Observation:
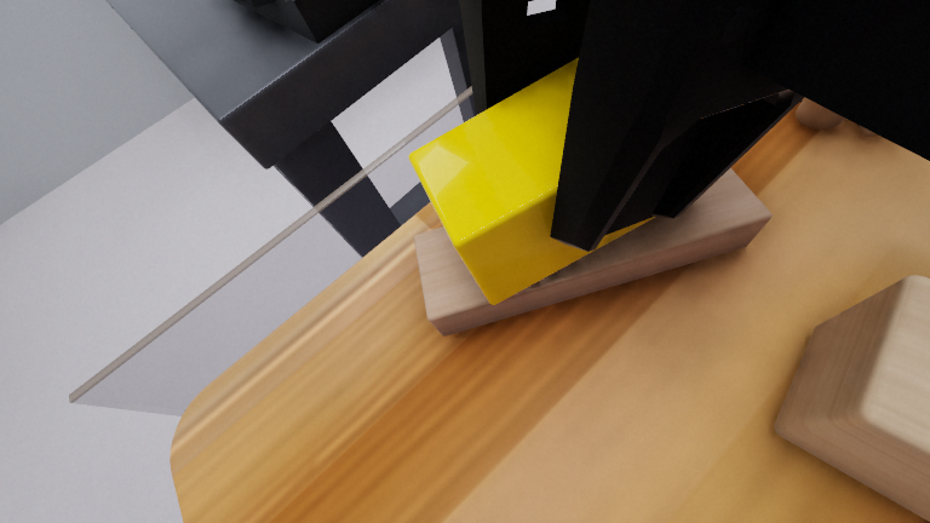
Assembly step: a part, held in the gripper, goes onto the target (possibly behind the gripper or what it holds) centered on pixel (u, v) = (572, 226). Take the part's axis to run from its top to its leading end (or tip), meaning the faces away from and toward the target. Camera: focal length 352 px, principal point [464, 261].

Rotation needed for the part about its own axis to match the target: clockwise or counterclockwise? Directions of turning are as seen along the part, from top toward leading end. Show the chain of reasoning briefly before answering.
Across its leading end, its midline runs from [469, 264] to [671, 152]
Matched to the target, that would run from [462, 247] to [685, 166]
So it's rolled about 11° counterclockwise
Answer: Clockwise
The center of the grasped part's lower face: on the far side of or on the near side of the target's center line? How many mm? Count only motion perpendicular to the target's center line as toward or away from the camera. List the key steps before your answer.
Leading end at [569, 208], target at [572, 226]
Gap along the axis ≈ 2.9 mm
Pushed straight on, it lands at [568, 215]
Its miss has a component of 10.8 px to the far side
Scale that way ≈ 3.0 px/mm
Offset = 10.8 / 3.0 = 3.6 mm
Answer: 3.6 mm to the far side
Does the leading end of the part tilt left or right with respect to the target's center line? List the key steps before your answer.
Leading end at [569, 208]
30 mm back along its center line: [561, 119]
If it were straight, that would be at [572, 116]
The difference has a component of 11.0 px left
At about 5.24 px/mm, that's 11.0 / 5.24 = 2.1 mm
Its top leans asin(2.1 / 30) = 4° that way, so its leading end points right
Answer: Right
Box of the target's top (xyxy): [411, 137, 778, 322]
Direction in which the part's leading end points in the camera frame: [0.30, 0.47, 0.83]
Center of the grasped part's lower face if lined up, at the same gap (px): [573, 219]
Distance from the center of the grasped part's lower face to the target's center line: 3.8 mm
